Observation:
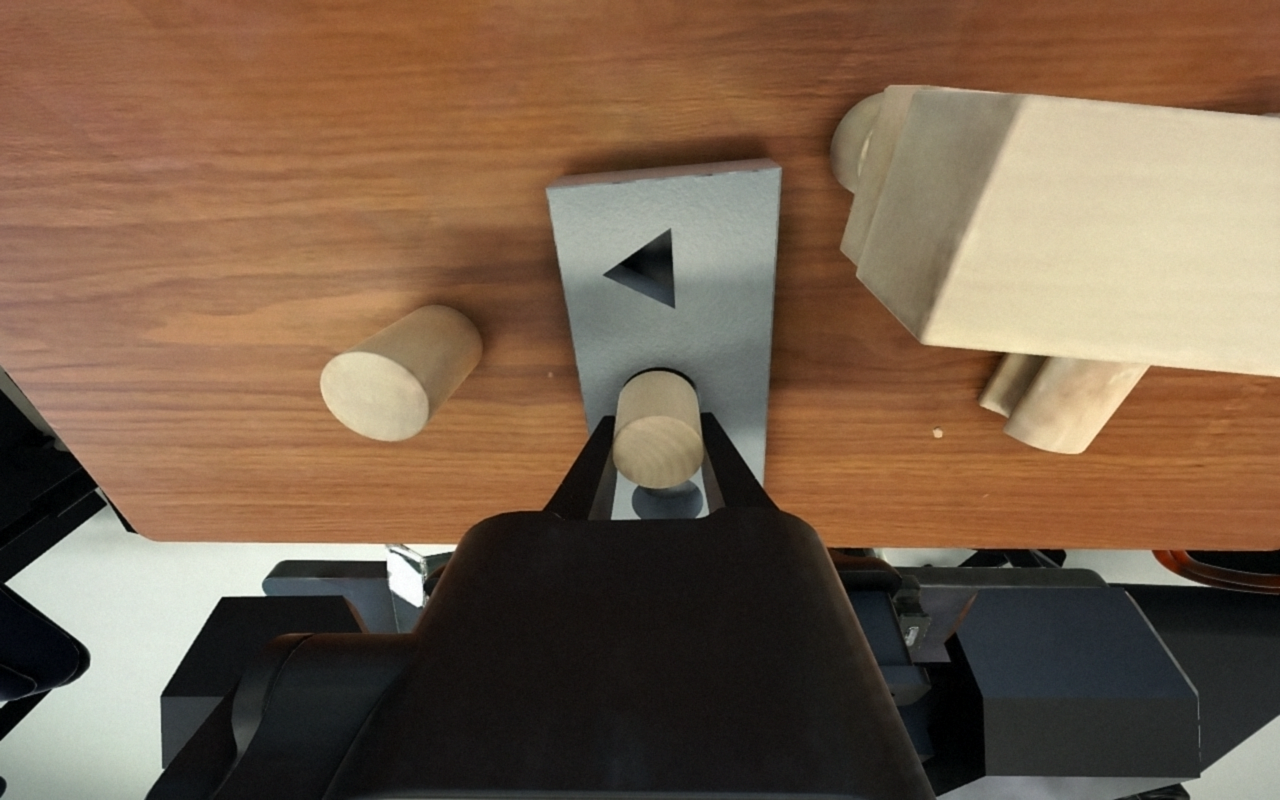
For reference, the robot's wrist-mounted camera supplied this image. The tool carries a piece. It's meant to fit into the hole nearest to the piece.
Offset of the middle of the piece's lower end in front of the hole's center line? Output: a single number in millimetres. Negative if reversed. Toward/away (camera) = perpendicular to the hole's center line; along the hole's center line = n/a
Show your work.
Leading end at (657, 405), hole at (659, 403)
Gap along the axis ≈ 5.1 mm
Pushed straight in, it lands at (658, 397)
Its miss has a component of 5.7 px toward the viewer
Scale that way ≈ 2.26 px/mm
Offset = 5.7 / 2.26 = 2.5 mm
Answer: 2.5
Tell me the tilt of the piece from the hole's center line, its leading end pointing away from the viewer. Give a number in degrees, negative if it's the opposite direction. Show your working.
If it were straight, the piece would be seen about 33° from end-on
It's seen about 32° from end-on
Its rear end leans 33 - 32 = 1° toward the viewer, so its leading end points away from the viewer
Answer: 1
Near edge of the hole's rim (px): (660, 367)
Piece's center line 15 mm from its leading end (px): (658, 428)
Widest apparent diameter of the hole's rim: 82 px
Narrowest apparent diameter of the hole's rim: 69 px
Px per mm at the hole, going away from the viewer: 2.2
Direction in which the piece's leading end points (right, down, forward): [0.03, -0.53, 0.85]
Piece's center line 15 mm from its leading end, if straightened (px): (657, 429)
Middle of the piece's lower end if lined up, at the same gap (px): (659, 410)
